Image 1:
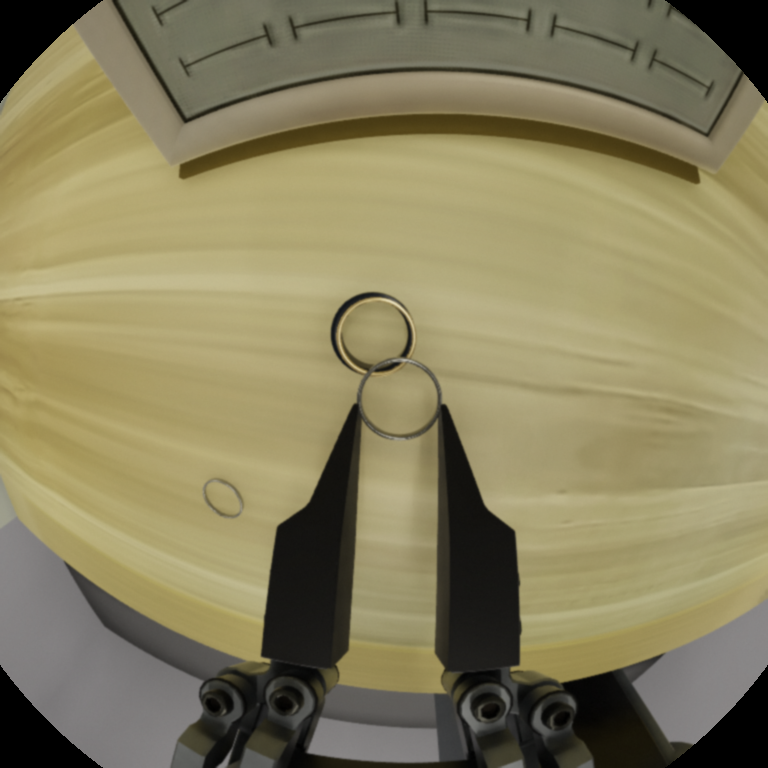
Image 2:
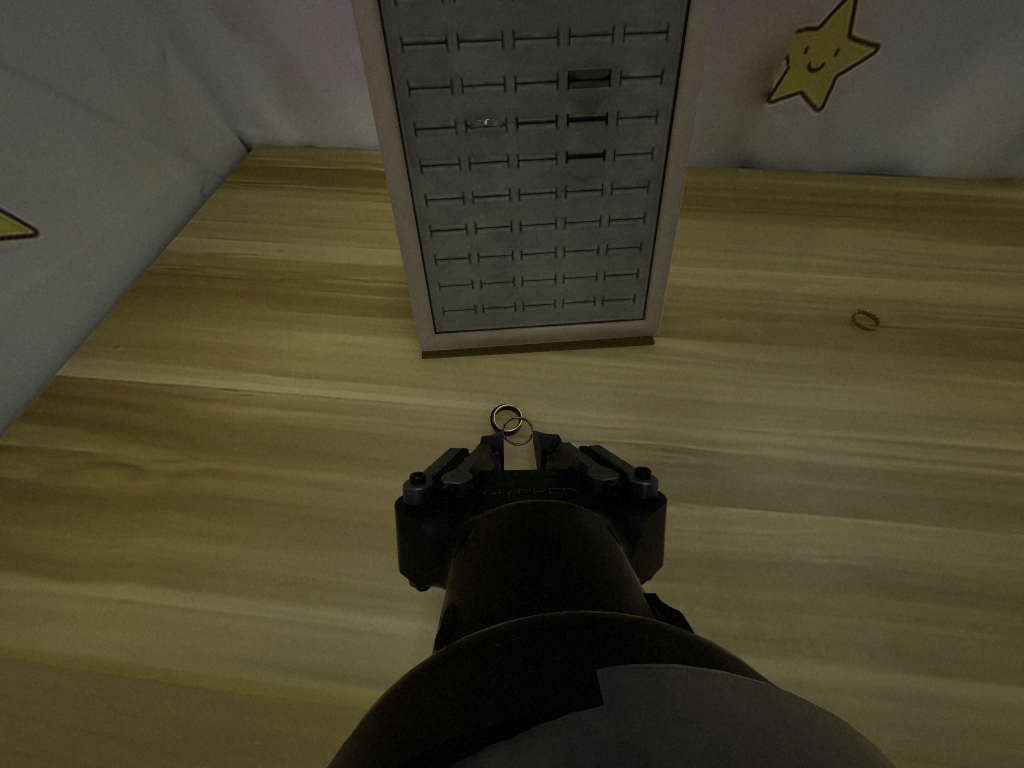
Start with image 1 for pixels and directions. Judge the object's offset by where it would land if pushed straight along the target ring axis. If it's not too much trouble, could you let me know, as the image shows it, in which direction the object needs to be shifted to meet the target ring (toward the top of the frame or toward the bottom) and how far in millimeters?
Toward the top of the frame, 14.2 mm

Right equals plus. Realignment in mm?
-6.6 mm

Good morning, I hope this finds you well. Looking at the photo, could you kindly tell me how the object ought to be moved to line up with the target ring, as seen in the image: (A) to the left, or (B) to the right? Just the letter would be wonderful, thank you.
A
